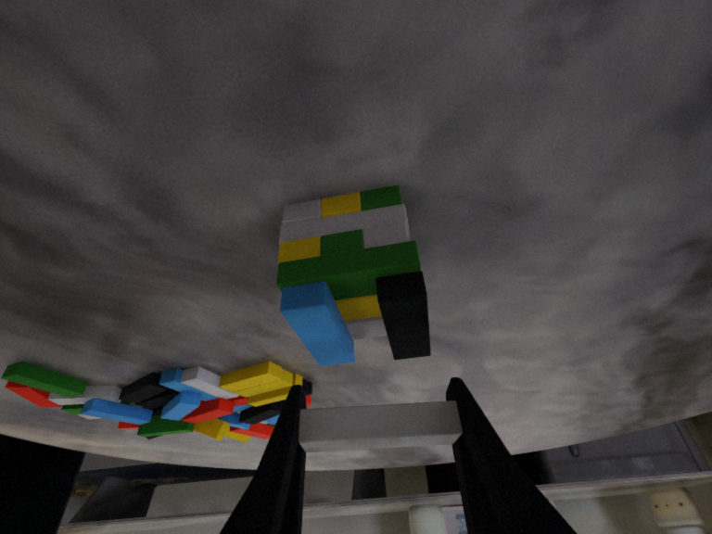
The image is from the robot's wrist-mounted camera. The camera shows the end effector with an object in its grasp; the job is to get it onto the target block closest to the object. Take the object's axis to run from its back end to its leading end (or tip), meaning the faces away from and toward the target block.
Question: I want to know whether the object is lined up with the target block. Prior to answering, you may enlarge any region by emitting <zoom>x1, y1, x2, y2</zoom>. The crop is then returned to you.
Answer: <zoom>260, 280, 510, 530</zoom>
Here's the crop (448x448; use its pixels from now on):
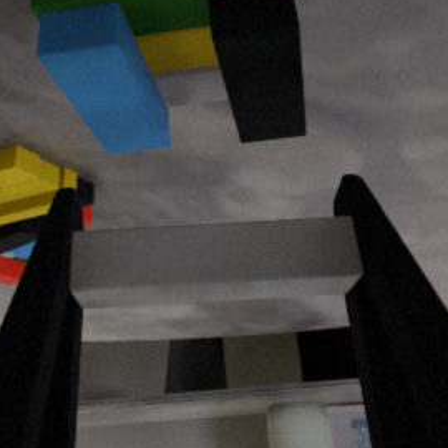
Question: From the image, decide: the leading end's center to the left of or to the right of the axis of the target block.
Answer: right
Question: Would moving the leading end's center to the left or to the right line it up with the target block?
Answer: left
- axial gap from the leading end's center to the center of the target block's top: 38.2 mm
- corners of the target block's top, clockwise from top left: (134, 38), (216, 26), (226, 64), (151, 74)
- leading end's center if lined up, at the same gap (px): (193, 229)
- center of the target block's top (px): (182, 51)
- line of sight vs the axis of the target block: 59.7°
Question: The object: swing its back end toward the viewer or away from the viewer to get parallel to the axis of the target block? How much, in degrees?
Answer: 0.0°
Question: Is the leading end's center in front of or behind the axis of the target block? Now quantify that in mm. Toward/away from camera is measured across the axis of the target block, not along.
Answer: behind, 4.4 mm
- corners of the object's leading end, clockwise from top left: (71, 230), (352, 214), (336, 239), (83, 253)
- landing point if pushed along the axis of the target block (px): (197, 60)
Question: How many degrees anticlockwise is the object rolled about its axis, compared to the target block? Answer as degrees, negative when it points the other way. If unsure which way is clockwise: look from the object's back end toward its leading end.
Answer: -9.2
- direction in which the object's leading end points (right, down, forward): [-0.05, -0.80, 0.60]
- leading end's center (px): (211, 235)
